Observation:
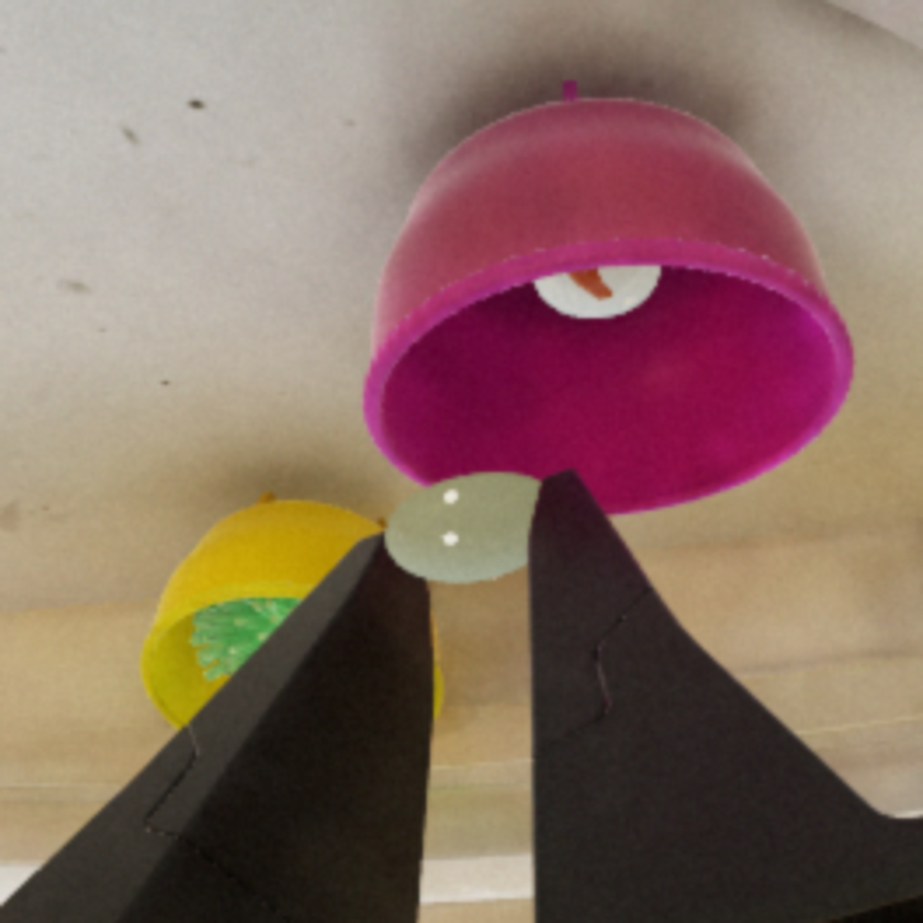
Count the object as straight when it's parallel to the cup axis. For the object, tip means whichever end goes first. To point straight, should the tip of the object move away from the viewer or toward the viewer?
away
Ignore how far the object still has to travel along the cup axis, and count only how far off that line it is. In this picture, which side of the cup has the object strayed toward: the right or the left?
It has strayed toward the left.
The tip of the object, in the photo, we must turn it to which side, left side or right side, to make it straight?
right
